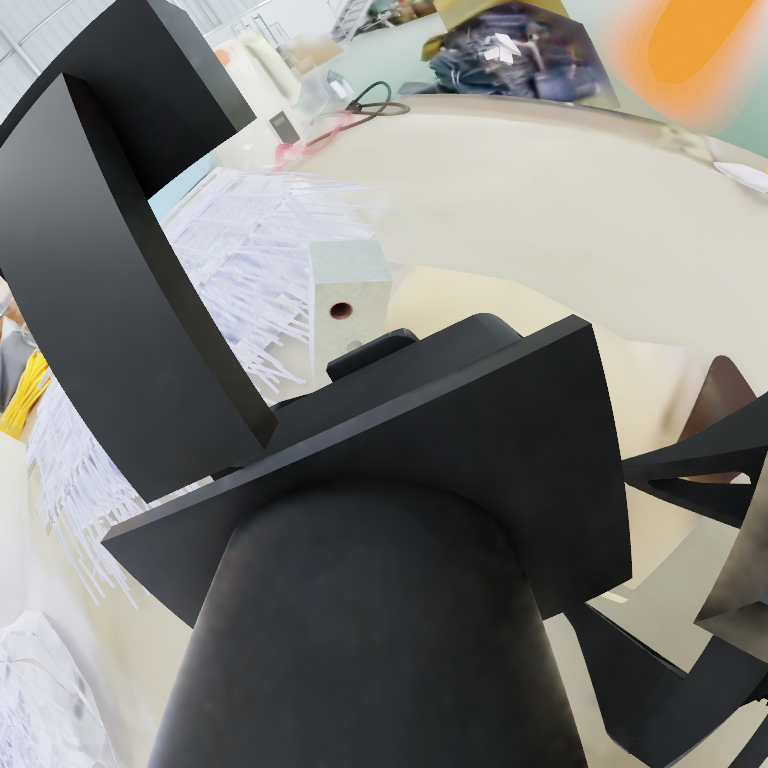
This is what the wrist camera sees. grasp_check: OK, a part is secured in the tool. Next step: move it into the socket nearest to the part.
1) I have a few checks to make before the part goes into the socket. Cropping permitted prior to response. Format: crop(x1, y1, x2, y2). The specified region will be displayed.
crop(300, 280, 400, 380)
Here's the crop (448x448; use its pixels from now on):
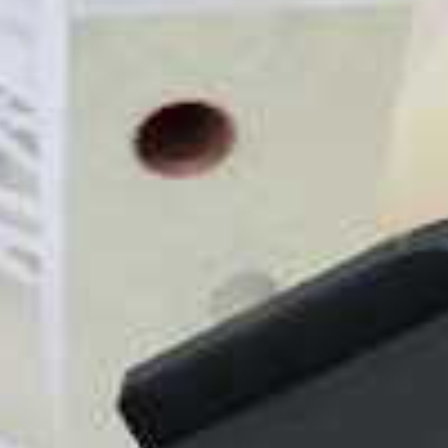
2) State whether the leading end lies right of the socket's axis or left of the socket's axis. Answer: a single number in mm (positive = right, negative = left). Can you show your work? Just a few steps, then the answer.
Leading end at x=241, y=298, socket at x=184, y=139
Gap along the axis ≈ 23.5 mm
Pushed straight in, it lands at x=209, y=147
Its miss has a component of 23.0 px right
Scale that way ≈ 8.9 px/mm
Offset = 23.0 / 8.9 = 2.6 mm
Answer: 2.6
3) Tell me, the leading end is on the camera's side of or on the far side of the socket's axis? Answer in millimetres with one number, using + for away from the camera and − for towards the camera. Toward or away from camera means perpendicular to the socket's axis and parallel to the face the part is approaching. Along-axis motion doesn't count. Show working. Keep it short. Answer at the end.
Leading end at x=241, y=298, socket at x=184, y=139
Gap along the axis ≈ 23.5 mm
Pushed straight in, it lands at x=209, y=147
Its miss has a component of 12.9 px away from the camera
Scale that way ≈ 6.48 px/mm
Offset = 12.9 / 6.48 = 2.0 mm
Answer: 2.0
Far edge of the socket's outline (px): x=191, y=173
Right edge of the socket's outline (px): x=231, y=129
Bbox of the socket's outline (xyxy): [135, 102, 232, 174]
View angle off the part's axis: 48 degrees
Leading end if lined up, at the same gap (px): x=214, y=290
